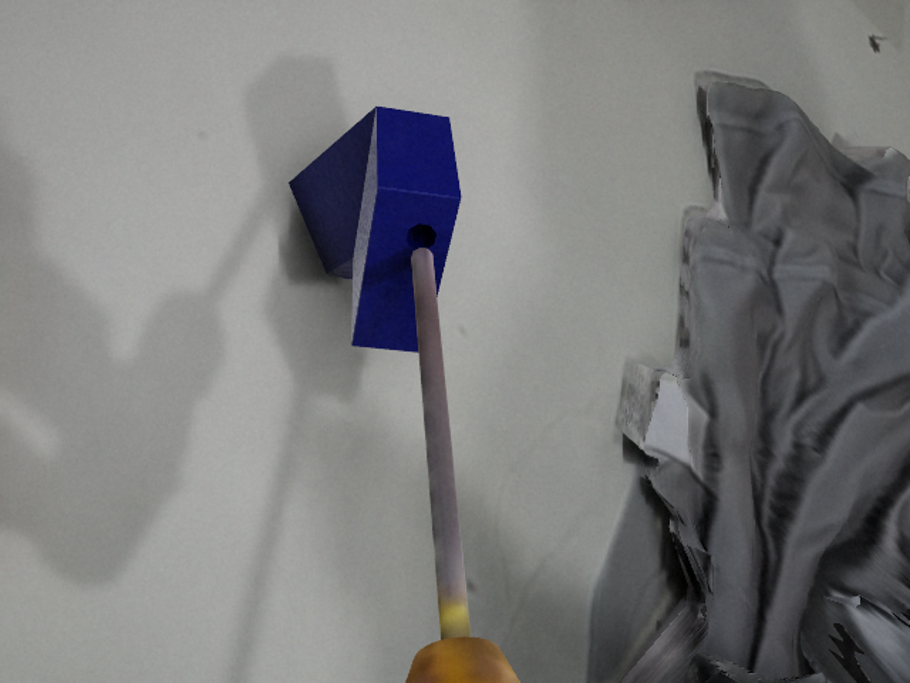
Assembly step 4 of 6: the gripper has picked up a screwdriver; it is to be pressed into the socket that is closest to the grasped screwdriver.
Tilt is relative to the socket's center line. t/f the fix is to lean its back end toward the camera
true

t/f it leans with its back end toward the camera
false

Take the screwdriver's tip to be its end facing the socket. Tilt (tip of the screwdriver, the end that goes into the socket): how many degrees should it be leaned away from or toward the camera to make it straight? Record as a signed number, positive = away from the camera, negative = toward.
6.0°

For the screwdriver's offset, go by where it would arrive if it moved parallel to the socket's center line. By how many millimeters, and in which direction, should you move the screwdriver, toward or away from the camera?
3 mm toward the camera
